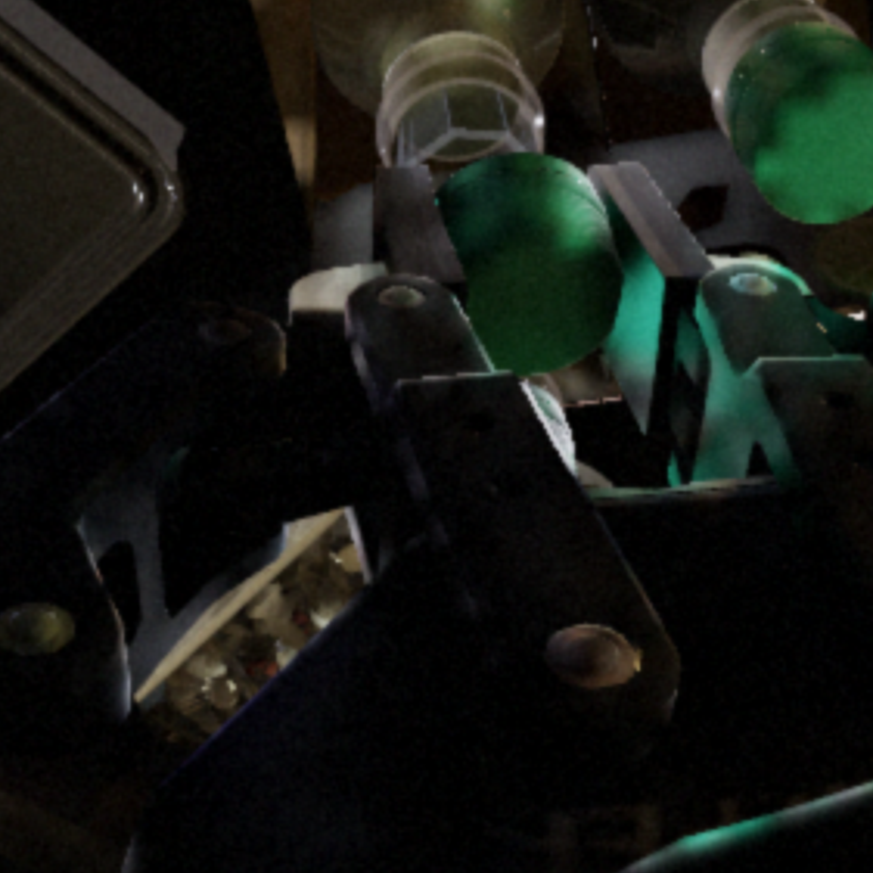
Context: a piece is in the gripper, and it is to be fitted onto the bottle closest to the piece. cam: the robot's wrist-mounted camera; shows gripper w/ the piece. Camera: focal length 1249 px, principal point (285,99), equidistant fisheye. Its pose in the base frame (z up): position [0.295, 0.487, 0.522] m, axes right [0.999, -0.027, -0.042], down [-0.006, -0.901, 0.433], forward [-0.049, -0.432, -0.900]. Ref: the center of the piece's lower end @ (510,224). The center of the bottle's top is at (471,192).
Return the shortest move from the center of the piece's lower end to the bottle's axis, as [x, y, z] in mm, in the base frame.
[-5.0, 2.4, 0.0]
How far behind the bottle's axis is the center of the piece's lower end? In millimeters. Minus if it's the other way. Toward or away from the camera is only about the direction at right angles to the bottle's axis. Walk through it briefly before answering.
Leading end at (510,224), bottle at (471,192)
Gap along the axis ≈ 4.7 mm
Pushed straight on, it lands at (506,207)
Its miss has a component of 21.4 px away from the viewer
Scale that way ≈ 6.15 px/mm
Offset = 21.4 / 6.15 = 3.5 mm
Answer: 3.5
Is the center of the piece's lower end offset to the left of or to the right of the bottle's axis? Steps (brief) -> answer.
Leading end at (510,224), bottle at (471,192)
Gap along the axis ≈ 4.7 mm
Pushed straight on, it lands at (506,207)
Its miss has a component of 31.3 px to the right
Scale that way ≈ 7.16 px/mm
Offset = 31.3 / 7.16 = 4.4 mm
Answer: Right
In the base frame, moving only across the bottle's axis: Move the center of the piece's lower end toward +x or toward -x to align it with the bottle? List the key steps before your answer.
Move to the right ≈ -4.4 mm, along [0.98, 0.22, 0.00]
Move away from the viewer ≈ -3.5 mm, along [0.22, -0.98, 0.00]
x: -4.4 × 0.98 + -3.5 × 0.22 = -5.1 mm
Answer: -x
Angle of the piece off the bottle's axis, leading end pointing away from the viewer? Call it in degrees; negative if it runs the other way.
-9
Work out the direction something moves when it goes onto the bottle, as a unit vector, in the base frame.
[0.00, 0.00, -1.00]
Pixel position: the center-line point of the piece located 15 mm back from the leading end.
(528,299)
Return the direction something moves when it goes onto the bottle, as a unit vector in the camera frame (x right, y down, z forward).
[0.04, -0.43, 0.90]
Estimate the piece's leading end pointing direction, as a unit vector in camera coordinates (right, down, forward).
[-0.01, -0.56, 0.83]
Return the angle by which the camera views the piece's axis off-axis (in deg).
41°
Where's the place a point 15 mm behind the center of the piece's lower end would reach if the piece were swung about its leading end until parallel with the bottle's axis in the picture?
(524,286)
